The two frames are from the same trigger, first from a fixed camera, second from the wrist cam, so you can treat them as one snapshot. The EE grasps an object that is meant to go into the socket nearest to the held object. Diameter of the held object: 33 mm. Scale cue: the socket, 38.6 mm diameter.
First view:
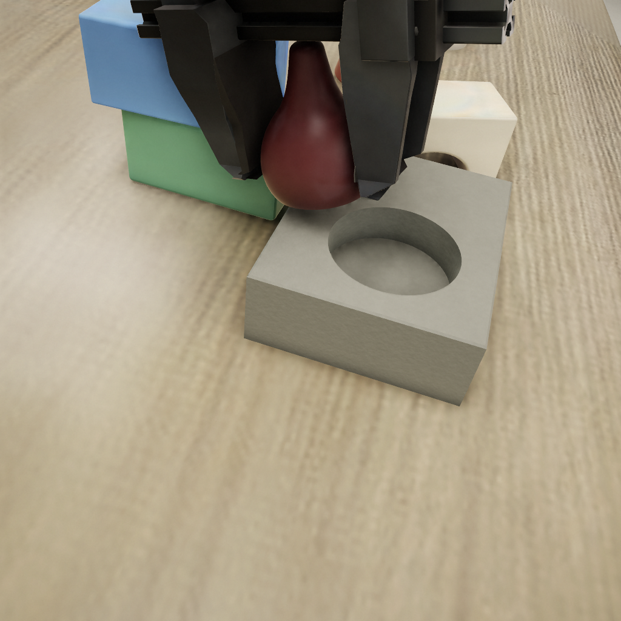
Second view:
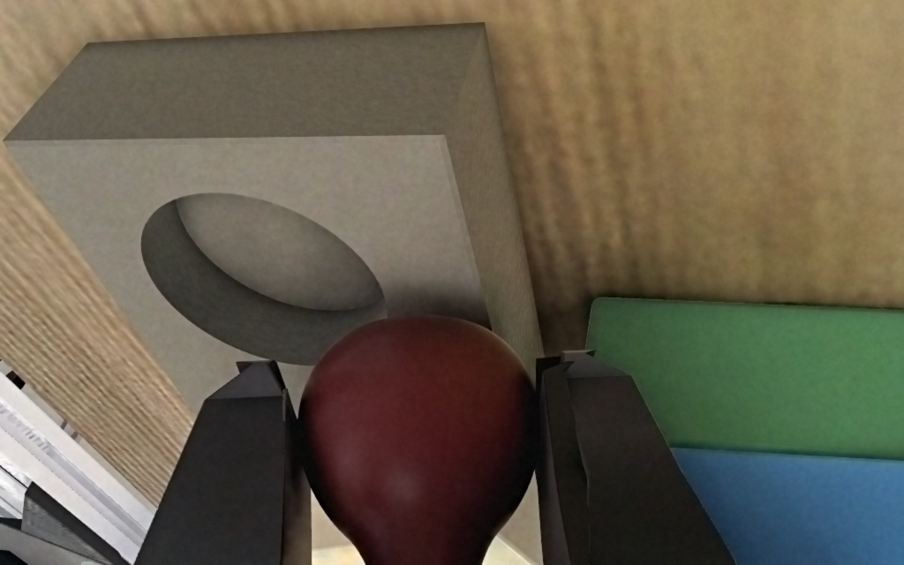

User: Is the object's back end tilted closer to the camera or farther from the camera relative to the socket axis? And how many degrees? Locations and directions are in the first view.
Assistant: 7° farther

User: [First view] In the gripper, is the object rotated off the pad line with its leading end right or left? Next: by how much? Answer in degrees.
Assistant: 0°

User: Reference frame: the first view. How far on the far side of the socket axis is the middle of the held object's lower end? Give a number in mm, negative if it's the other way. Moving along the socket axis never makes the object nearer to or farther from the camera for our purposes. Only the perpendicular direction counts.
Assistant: +10.6

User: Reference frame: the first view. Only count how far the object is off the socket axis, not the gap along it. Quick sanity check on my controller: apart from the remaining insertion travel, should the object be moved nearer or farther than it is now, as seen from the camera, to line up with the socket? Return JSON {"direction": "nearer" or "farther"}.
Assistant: {"direction": "nearer"}

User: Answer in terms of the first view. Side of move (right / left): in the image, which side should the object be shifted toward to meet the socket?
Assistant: Right

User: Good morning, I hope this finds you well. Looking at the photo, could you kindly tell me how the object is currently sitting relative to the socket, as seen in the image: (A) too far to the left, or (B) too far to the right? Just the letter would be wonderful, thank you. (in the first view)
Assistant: A
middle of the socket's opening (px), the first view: (394, 248)
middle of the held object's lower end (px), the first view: (322, 187)
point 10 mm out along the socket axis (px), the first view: (402, 220)
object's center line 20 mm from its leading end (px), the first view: (314, 120)
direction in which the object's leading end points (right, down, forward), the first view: [0.11, 0.80, 0.59]
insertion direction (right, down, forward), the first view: [-0.11, 0.70, 0.71]
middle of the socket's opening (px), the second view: (263, 288)
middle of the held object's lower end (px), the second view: (418, 371)
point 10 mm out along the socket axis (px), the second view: (239, 339)
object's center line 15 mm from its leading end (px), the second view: (421, 467)
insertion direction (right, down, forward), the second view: [0.22, -0.74, 0.64]
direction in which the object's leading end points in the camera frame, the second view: [-0.05, -0.78, 0.62]
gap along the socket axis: 8.3 mm
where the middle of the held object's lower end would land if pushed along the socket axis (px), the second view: (431, 327)
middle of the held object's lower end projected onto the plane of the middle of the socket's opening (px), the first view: (318, 210)
